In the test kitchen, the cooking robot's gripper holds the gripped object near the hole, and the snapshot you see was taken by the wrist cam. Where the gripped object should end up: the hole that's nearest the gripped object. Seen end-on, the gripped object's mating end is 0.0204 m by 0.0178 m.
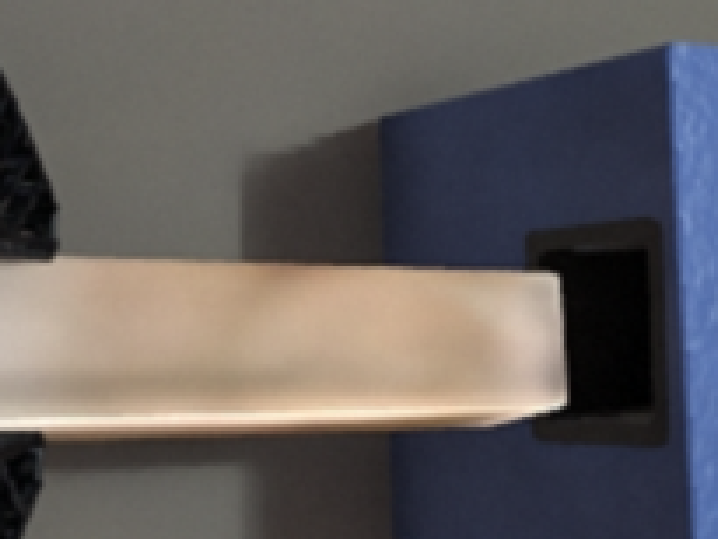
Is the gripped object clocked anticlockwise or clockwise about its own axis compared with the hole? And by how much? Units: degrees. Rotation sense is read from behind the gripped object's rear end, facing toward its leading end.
Anticlockwise, 8.7 deg
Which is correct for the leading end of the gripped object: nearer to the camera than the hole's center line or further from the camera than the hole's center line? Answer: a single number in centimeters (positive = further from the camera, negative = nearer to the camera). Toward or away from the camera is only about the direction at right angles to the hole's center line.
0.65
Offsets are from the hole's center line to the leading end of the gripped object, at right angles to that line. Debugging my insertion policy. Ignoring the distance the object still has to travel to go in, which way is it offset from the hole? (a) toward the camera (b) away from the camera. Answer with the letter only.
b
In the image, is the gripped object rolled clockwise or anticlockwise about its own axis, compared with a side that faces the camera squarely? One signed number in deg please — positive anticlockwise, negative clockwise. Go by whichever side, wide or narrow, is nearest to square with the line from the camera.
9.7
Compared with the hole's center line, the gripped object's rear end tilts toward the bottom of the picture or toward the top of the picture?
Up
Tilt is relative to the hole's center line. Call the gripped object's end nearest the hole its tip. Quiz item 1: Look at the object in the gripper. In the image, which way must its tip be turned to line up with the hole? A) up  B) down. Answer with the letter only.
A
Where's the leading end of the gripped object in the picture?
(527, 350)
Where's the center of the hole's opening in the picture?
(593, 333)
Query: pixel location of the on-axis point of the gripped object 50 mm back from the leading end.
(162, 349)
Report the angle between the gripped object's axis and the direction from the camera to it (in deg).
57.4 deg
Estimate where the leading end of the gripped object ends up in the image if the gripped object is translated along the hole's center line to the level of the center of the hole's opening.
(566, 347)
